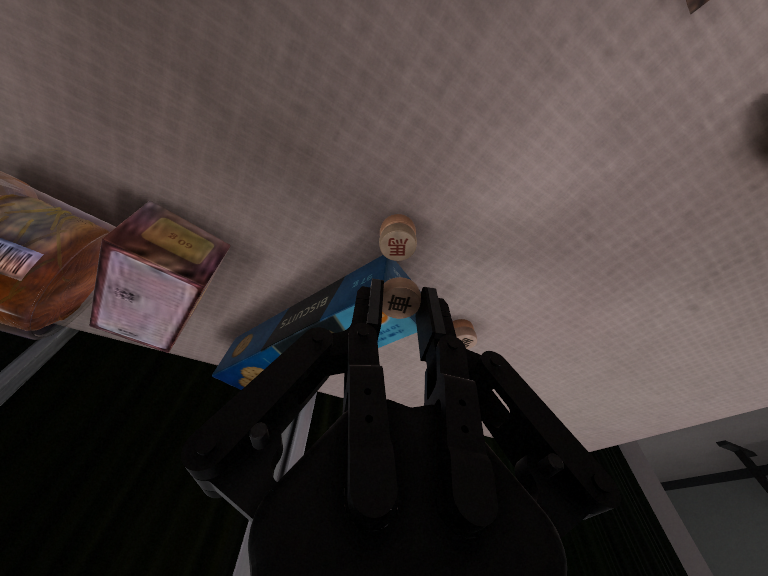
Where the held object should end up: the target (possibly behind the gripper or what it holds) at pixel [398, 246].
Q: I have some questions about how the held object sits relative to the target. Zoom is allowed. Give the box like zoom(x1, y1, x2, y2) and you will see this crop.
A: zoom(370, 210, 510, 350)
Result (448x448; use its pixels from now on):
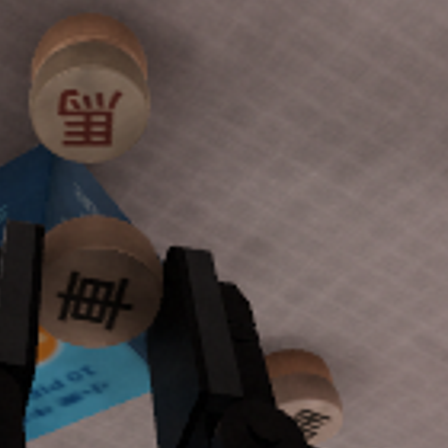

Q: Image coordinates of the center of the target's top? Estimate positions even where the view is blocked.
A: (89, 118)

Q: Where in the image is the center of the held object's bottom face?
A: (94, 265)

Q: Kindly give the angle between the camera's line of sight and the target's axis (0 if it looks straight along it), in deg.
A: 35

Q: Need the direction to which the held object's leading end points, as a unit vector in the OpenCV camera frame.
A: [0.03, -0.60, 0.80]

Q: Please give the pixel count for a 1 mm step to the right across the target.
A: 4.9

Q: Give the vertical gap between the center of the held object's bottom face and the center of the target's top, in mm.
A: 30.1

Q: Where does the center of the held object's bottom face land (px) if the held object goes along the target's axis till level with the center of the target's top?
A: (90, 167)

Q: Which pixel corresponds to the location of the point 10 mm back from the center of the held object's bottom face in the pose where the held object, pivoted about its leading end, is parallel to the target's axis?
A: (95, 304)

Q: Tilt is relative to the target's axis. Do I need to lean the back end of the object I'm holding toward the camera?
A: No.

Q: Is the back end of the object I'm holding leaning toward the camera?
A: Yes.

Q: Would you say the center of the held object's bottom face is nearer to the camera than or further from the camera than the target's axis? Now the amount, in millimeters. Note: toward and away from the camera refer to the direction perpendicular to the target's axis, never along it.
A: 12.9 mm further

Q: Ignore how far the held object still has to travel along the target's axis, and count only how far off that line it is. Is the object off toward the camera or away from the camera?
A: away from the camera
